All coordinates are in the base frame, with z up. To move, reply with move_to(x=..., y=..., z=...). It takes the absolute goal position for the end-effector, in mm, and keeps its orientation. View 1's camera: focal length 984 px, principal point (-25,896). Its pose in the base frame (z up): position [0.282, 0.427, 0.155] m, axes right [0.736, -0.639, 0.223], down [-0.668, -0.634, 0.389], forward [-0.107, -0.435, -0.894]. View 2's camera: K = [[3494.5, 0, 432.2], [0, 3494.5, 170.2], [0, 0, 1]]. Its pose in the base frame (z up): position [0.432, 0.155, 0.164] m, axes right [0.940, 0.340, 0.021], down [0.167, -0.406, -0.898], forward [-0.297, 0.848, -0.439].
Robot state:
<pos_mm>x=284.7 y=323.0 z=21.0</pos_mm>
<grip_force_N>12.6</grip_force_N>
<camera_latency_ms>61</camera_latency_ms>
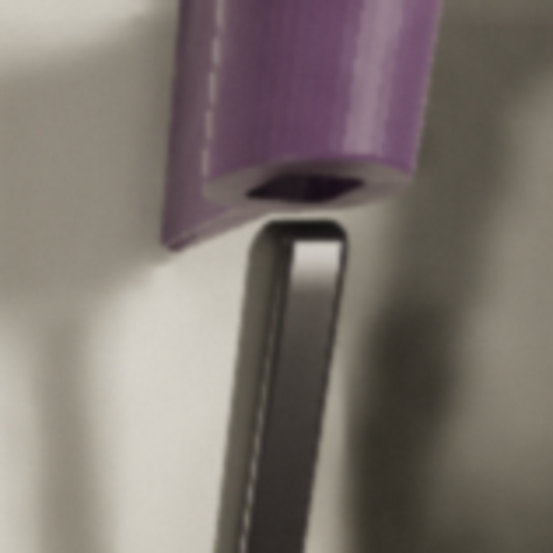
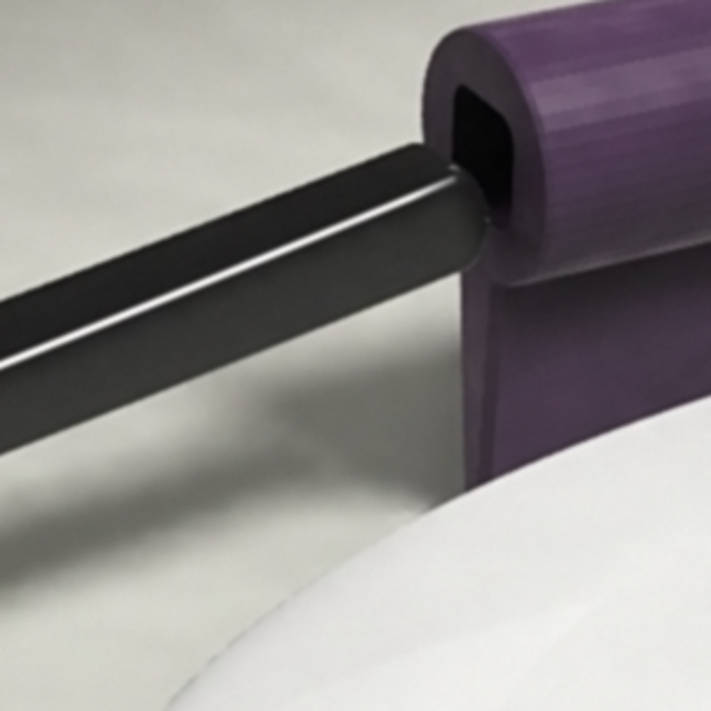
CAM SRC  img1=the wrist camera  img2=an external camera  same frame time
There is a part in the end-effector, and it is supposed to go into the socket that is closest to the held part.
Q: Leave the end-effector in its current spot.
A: move_to(x=284.7, y=323.0, z=21.0)
